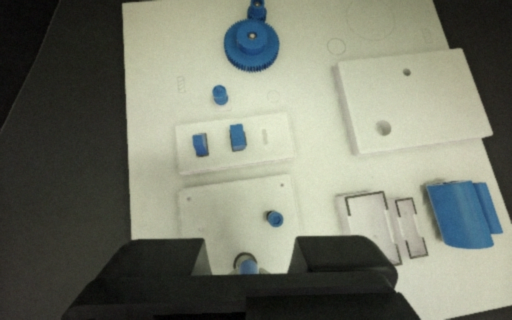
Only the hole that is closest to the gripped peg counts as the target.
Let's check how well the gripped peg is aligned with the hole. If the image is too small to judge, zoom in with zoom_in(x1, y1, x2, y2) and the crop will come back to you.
zoom_in(210, 210, 310, 310)
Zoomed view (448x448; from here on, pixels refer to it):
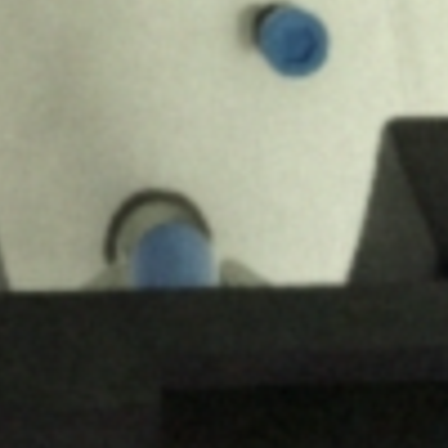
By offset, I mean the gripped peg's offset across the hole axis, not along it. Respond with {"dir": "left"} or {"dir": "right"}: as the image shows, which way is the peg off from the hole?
{"dir": "right"}
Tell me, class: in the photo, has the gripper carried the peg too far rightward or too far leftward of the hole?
It has carried it too far rightward.
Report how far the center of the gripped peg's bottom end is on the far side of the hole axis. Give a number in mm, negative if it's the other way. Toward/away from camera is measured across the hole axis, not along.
-0.2
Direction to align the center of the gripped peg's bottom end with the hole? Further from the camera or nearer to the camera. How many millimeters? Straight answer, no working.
Further, 0.2 mm
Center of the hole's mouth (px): (159, 247)
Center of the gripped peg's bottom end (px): (172, 265)
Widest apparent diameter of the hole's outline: 91 px
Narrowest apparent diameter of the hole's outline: 83 px
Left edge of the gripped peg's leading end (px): (130, 266)
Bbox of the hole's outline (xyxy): [116, 202, 200, 292]
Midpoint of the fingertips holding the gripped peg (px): (169, 284)
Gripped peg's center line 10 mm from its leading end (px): (172, 285)
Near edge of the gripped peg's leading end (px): (172, 220)
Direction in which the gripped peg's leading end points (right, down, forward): [-0.04, 0.18, 0.98]
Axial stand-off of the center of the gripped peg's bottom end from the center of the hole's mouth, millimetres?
Hard to tell at this size: about 0 to 21 mm. A closer look would help.
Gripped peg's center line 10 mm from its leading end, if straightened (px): (173, 285)
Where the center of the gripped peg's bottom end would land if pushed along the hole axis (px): (172, 245)
